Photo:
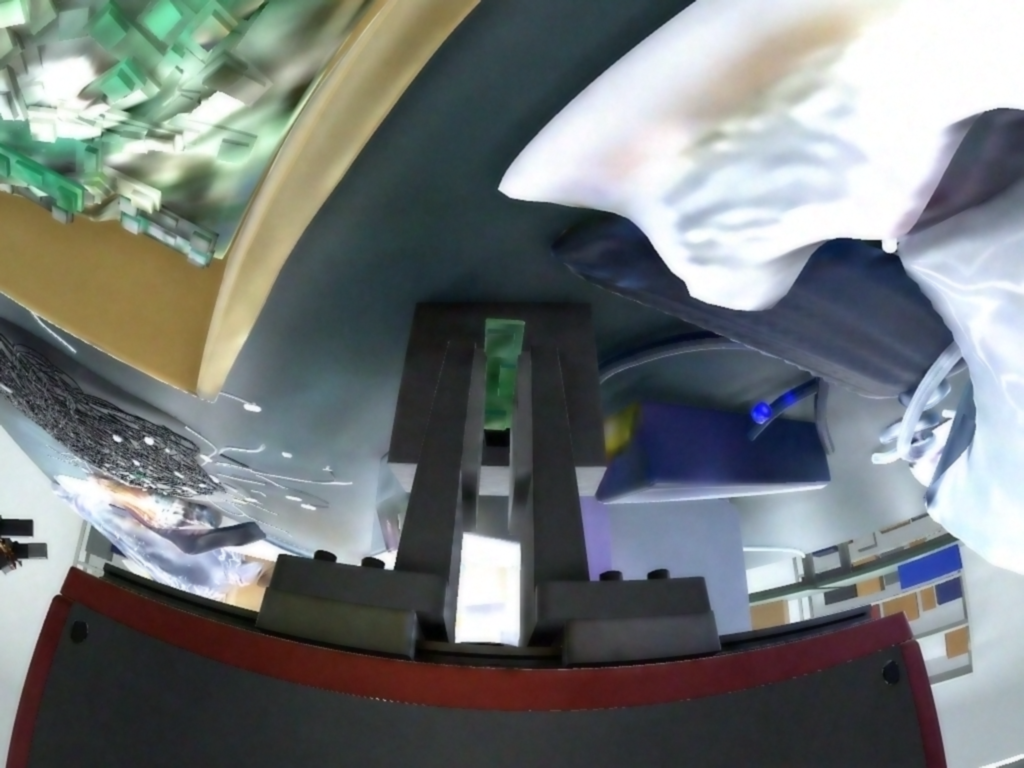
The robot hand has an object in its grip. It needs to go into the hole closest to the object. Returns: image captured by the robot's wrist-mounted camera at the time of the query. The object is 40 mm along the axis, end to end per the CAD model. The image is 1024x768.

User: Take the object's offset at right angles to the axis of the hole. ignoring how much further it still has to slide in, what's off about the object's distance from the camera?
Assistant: it's too close
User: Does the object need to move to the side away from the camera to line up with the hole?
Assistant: Yes
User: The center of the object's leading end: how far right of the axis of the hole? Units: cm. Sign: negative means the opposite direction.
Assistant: -0.05
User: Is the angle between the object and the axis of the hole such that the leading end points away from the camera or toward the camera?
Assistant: toward
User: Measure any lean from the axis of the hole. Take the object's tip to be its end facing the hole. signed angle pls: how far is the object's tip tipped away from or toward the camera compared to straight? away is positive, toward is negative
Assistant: -8°
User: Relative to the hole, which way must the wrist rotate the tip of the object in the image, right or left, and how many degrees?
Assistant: Right, 6 degrees
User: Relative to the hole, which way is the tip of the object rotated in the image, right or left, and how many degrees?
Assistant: Left, 6 degrees
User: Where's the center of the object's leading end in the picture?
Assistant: (497, 428)
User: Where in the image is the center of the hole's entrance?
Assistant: (499, 439)
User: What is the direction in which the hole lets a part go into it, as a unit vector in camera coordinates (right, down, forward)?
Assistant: [0.02, 0.54, 0.84]
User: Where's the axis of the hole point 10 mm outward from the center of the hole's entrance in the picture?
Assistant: (498, 424)
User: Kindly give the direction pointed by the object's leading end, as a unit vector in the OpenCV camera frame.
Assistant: [-0.07, 0.66, 0.75]
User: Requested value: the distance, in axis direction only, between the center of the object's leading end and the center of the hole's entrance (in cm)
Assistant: 1.43 cm
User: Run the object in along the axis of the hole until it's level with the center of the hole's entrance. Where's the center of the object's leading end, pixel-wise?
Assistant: (499, 448)
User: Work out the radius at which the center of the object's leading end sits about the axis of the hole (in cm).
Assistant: 0.34 cm
